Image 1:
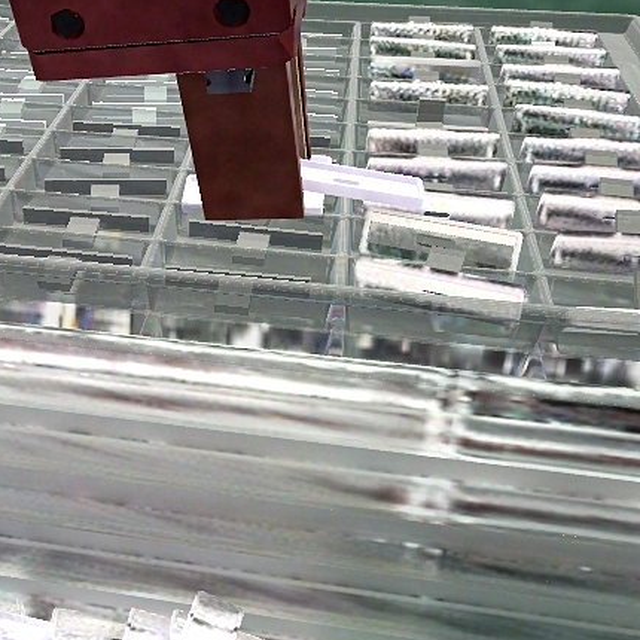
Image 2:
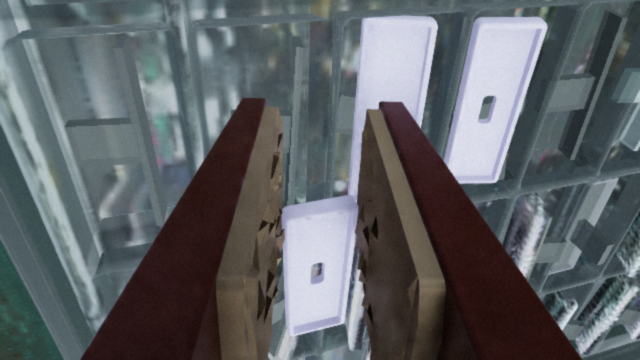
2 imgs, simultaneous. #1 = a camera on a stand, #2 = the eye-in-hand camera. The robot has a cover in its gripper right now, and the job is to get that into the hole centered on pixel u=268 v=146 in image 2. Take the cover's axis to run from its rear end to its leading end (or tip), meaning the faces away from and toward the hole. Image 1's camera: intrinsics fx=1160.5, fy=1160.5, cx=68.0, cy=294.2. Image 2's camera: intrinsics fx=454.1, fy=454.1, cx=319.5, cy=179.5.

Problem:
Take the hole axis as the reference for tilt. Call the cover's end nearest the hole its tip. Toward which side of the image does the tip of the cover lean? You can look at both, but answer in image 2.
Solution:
Right
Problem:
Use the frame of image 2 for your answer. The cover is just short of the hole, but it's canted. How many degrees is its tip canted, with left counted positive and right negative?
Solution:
-3°
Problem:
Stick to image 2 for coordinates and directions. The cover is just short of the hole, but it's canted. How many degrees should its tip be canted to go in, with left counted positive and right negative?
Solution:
+3°
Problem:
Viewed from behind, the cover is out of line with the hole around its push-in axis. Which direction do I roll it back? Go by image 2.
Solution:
Clockwise
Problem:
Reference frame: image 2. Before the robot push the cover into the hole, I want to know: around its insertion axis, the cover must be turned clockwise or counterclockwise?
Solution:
Clockwise
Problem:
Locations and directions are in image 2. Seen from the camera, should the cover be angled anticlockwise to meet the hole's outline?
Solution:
No
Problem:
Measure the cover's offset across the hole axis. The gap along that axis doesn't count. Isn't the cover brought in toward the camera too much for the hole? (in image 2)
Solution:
No
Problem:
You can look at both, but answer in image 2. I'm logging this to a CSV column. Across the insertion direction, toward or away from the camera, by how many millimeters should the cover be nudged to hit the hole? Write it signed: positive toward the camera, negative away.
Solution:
21.8
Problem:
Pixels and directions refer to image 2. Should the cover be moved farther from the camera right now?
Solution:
No
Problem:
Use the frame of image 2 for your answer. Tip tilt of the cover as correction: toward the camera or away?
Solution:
As correction, the tip should be tilted 6° away from the camera.
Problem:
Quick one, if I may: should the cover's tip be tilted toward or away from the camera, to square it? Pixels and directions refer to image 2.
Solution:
Away
